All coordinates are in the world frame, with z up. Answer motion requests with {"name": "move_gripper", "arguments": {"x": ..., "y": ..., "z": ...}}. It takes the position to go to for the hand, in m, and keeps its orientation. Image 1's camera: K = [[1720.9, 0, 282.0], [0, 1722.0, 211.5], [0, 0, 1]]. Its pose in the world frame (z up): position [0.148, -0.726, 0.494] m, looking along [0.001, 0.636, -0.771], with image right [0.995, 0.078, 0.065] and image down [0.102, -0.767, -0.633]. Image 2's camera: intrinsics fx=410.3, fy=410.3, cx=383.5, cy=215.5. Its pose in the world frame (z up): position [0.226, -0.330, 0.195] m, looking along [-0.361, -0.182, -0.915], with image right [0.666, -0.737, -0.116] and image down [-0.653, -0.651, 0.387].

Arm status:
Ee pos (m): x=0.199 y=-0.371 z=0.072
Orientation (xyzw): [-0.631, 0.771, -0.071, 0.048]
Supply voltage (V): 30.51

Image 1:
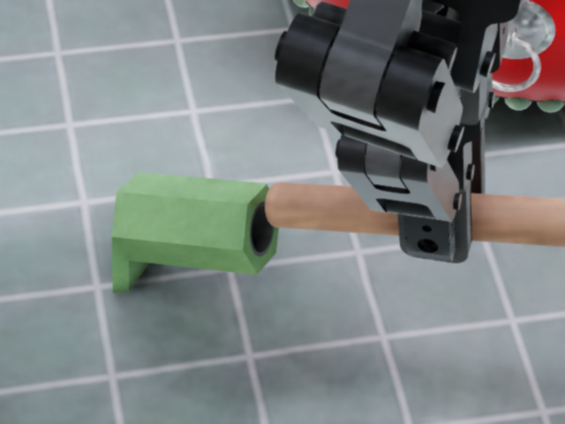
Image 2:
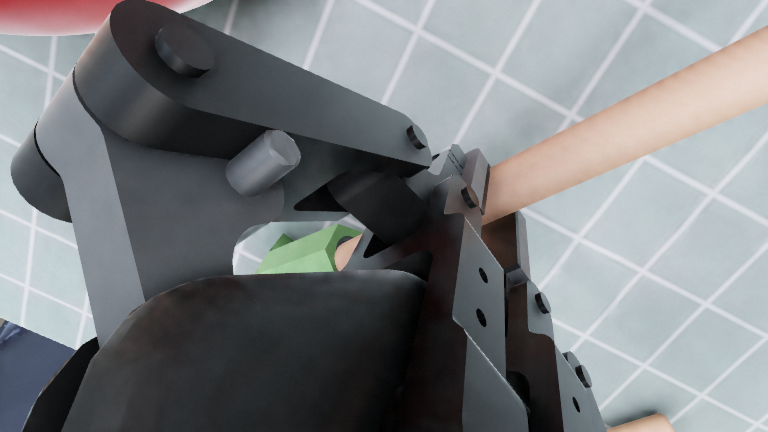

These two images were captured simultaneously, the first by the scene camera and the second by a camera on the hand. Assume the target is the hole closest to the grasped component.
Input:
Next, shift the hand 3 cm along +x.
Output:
{"name": "move_gripper", "arguments": {"x": 0.229, "y": -0.371, "z": 0.072}}

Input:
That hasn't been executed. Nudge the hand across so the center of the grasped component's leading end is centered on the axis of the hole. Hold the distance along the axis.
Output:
{"name": "move_gripper", "arguments": {"x": 0.201, "y": -0.374, "z": 0.063}}
